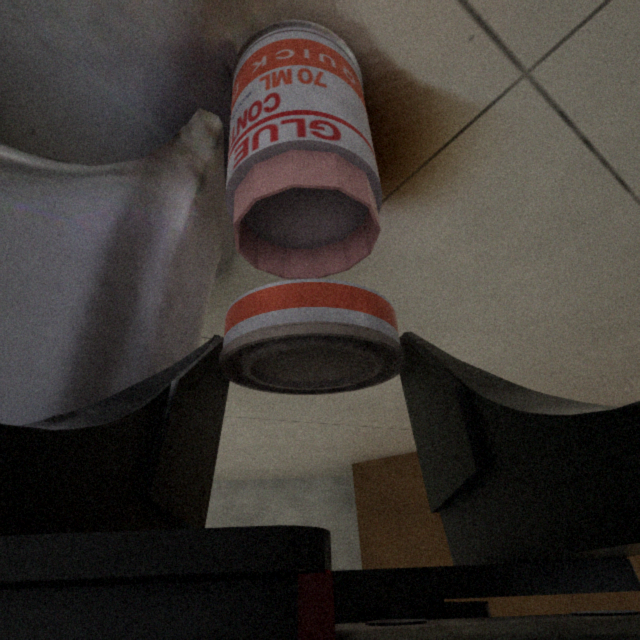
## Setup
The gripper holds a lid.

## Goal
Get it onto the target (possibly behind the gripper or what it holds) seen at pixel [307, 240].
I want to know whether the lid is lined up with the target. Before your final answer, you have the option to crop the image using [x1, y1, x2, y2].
[210, 130, 500, 420]
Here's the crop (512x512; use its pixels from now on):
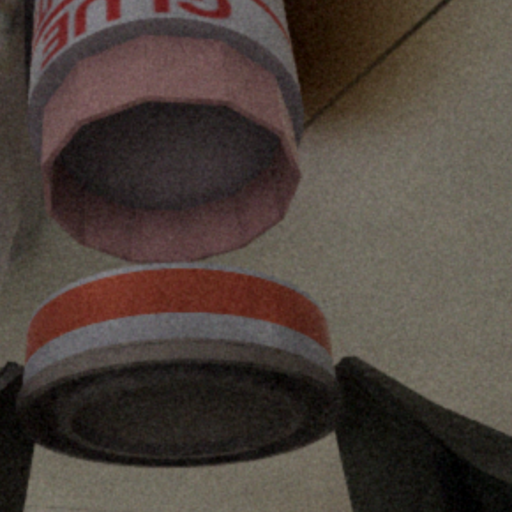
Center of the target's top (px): [171, 194]
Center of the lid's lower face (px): [179, 342]
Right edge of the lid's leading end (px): [328, 337]
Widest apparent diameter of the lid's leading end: 300 px
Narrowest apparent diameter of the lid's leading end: 133 px
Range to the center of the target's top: 15.9 cm
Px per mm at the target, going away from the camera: 2.7
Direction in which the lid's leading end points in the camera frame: [-0.04, -0.90, 0.44]
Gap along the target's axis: 33.5 mm
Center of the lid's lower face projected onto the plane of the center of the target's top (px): [172, 223]
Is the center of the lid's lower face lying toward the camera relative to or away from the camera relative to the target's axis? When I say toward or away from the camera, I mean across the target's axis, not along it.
Away
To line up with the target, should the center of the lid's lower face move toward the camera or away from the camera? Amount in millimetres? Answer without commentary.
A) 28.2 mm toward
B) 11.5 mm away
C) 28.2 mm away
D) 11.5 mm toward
D
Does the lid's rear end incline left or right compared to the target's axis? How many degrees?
2° left
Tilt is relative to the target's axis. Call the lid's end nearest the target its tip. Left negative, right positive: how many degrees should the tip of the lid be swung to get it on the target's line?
-2°
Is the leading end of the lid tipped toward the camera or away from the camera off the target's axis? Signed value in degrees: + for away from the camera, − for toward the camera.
0
